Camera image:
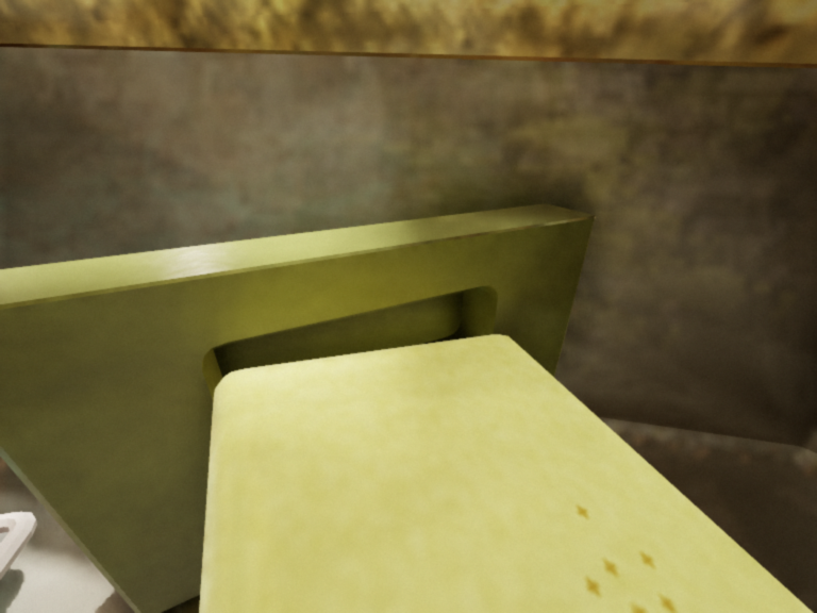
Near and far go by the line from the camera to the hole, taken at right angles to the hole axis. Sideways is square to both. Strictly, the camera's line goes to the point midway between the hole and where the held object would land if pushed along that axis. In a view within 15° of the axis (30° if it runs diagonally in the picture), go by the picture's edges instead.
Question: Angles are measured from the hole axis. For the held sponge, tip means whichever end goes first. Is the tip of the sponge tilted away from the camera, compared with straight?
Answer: No

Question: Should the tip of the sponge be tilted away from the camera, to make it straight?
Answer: Yes

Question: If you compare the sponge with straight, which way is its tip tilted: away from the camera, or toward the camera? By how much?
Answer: Toward the camera, 4 degrees

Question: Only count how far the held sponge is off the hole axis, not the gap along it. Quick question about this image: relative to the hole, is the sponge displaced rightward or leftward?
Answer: It's displaced leftward.

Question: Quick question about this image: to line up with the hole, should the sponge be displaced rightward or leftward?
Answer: It should be displaced rightward.

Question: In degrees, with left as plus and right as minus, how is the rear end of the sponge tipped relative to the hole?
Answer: +3°

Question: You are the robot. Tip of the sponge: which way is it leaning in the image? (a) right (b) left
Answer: a

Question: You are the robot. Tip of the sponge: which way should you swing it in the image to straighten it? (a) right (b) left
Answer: b

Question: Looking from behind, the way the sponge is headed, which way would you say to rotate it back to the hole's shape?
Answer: Counterclockwise.

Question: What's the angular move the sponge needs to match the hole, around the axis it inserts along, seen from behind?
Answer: 8 degrees counterclockwise

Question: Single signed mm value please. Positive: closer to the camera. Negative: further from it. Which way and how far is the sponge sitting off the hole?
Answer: -3

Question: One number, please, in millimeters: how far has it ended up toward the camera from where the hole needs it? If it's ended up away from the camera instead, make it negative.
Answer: -3 mm
